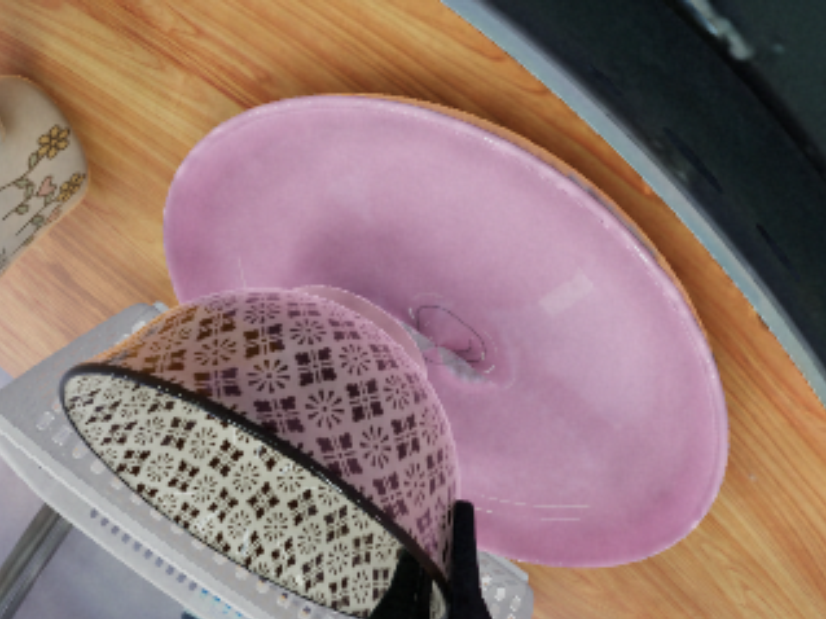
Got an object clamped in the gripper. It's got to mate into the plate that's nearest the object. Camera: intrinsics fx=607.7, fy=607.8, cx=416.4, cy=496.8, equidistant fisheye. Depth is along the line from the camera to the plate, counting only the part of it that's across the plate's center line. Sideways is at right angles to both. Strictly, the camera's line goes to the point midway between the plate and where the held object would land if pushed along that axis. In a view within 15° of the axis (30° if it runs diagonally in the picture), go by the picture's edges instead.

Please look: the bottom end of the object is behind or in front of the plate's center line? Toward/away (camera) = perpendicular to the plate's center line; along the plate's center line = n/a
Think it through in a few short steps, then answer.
Leading end at (349, 348), plate at (406, 394)
Gap along the axis ≈ 3.8 mm
Pushed straight in, it lands at (356, 340)
Its miss has a component of 15.2 px toward the viewer
Scale that way ≈ 1.67 px/mm
Offset = 15.2 / 1.67 = 9.1 mm
So: in front
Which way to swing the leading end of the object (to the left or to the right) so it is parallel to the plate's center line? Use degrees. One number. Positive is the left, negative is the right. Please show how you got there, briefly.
Leading end at (349, 348)
50 mm back along its center line: (263, 484)
If it were straight, that would be at (252, 479)
The difference has a component of 11.7 px to the right
At about 3.73 px/mm, that's 11.7 / 3.73 = 3.1 mm
Its back end leans asin(3.1 / 50) = 4° that way, so its leading end points to the left
So: -4
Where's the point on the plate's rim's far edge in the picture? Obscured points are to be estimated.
(335, 476)
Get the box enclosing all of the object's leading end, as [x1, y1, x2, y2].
[276, 283, 428, 405]
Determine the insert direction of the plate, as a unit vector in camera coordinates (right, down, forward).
[0.47, -0.79, 0.39]
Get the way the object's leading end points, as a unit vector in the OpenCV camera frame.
[0.41, -0.82, 0.40]
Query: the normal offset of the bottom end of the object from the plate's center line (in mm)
24.3 mm
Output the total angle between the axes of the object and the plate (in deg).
4°
